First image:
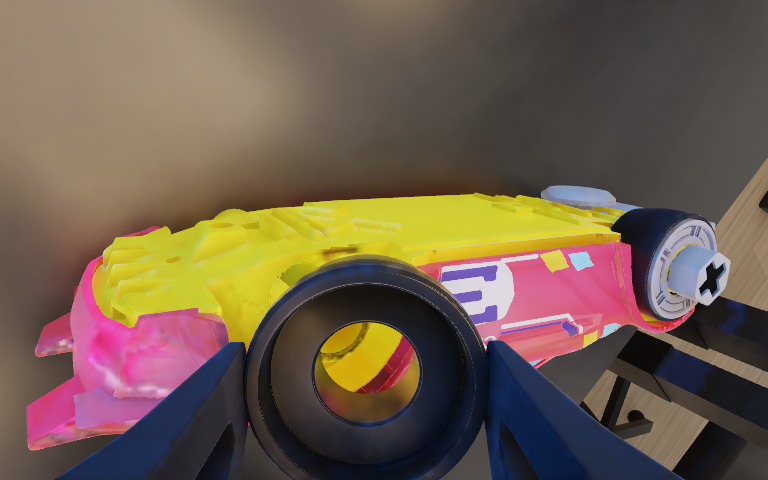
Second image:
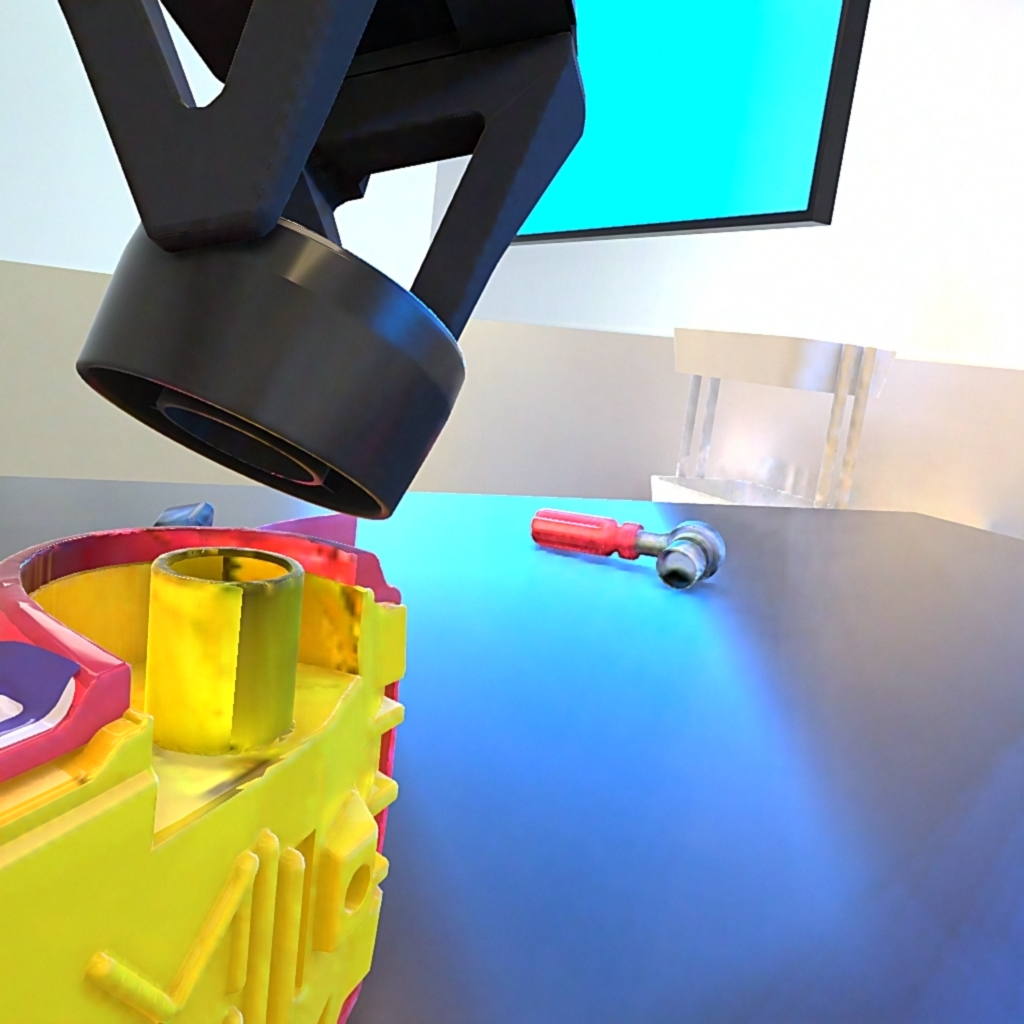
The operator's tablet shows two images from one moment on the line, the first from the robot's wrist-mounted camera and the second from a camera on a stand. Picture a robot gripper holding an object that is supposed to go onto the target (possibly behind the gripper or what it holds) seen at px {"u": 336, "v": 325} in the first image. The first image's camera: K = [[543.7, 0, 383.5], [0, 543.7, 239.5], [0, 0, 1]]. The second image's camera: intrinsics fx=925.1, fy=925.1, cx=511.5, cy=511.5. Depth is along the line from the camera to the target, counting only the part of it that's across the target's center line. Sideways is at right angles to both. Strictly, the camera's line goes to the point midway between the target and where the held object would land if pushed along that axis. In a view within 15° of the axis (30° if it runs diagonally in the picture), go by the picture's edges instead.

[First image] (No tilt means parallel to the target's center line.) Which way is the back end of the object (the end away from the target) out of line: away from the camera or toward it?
Toward it
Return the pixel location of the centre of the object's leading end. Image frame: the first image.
x=367, y=348
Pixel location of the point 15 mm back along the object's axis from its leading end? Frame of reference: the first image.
x=367, y=373
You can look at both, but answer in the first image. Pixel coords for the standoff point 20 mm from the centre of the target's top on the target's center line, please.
x=373, y=359
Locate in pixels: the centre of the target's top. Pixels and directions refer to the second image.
x=230, y=564
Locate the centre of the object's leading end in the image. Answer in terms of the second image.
x=238, y=449
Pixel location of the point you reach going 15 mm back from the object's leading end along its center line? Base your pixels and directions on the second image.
x=287, y=352
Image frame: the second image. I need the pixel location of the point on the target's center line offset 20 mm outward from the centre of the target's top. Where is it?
x=239, y=419
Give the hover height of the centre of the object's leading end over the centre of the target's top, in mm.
16
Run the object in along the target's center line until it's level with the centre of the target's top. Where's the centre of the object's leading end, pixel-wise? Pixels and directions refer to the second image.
x=231, y=565
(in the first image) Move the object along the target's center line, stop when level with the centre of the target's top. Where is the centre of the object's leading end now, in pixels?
x=338, y=323
